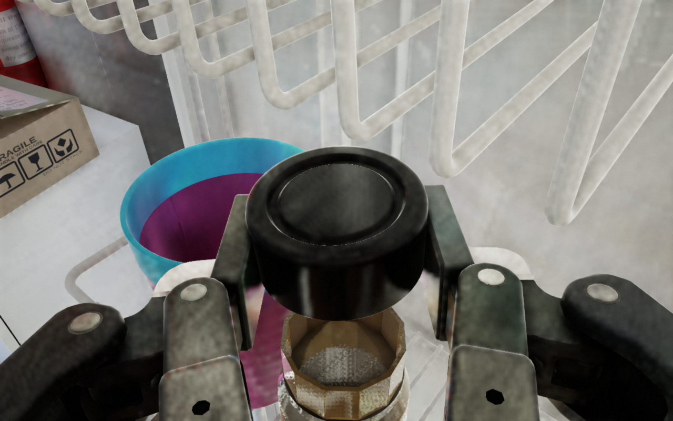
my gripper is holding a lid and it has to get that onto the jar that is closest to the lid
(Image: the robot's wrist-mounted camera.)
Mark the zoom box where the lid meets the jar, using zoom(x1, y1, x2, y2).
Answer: zoom(190, 100, 470, 380)
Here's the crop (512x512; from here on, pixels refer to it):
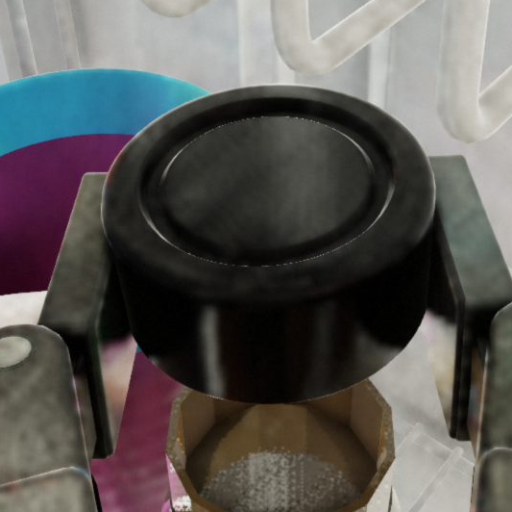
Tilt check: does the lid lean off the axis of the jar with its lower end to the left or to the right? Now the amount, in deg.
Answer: Right, 3°
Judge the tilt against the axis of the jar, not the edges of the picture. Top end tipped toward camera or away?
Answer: toward
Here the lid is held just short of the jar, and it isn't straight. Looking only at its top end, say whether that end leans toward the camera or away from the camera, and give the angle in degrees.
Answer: Toward the camera, 2°
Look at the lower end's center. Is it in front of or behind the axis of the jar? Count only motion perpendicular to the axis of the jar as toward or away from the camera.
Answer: Behind
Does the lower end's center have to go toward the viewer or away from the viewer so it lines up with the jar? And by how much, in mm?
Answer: Toward, 1.8 mm
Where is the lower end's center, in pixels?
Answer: (275, 280)
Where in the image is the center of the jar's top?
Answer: (279, 428)
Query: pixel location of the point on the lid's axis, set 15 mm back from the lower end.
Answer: (269, 202)
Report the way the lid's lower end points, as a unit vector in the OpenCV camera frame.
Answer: [0.07, 0.74, 0.67]
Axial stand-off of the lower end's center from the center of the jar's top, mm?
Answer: 32.3 mm
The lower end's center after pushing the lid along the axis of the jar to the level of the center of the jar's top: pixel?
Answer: (276, 420)
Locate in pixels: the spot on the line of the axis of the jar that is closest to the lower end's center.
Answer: (280, 288)
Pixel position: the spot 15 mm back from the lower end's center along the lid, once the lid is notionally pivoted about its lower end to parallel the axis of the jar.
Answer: (275, 199)
